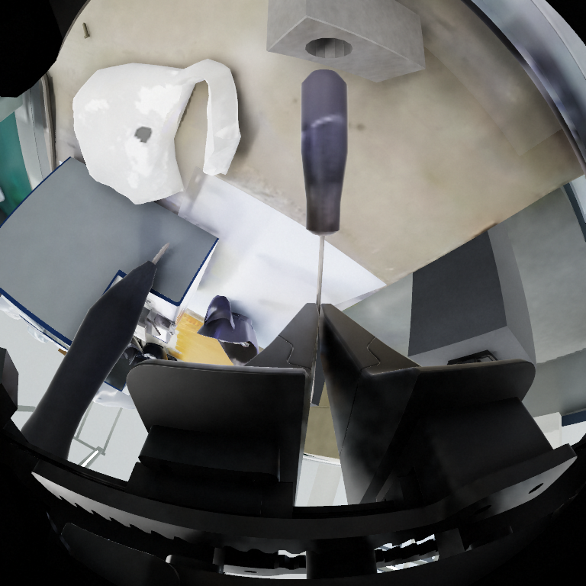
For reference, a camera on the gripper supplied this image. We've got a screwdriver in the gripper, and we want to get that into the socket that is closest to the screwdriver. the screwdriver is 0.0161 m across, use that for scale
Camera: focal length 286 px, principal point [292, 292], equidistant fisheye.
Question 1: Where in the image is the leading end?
[324, 74]
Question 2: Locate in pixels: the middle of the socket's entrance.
[328, 48]
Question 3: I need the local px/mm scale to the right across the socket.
2.9
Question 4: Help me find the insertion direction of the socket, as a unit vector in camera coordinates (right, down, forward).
[0.01, -0.94, -0.34]
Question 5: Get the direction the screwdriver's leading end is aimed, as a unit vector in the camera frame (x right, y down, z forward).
[0.01, -0.93, -0.37]
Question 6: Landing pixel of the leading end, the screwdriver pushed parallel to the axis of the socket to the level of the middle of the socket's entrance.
[324, 48]
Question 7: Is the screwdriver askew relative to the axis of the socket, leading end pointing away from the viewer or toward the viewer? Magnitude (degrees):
toward, 2°
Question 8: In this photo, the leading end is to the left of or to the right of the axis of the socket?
left
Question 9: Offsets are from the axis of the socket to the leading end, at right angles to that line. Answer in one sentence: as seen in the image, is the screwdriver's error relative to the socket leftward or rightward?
Its error is leftward.
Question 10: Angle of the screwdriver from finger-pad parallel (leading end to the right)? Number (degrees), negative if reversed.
-1
